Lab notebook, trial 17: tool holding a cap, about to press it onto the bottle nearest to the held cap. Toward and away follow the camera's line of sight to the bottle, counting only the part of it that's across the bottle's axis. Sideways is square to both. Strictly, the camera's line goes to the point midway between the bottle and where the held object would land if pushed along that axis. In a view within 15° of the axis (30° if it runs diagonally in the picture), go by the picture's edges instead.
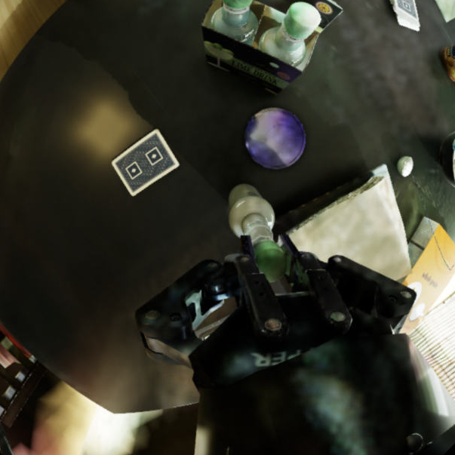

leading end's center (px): (264, 255)
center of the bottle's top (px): (262, 247)
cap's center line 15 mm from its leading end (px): (268, 262)
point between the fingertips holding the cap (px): (263, 246)
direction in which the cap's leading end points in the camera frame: [0.02, -0.17, 0.99]
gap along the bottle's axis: 4.6 mm
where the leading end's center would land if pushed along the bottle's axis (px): (263, 252)
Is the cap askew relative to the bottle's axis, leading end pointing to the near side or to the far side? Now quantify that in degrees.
8° to the far side
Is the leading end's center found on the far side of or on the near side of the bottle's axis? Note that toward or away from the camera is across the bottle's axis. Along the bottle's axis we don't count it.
far side
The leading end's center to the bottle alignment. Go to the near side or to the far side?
near side
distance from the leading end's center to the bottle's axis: 4.7 mm
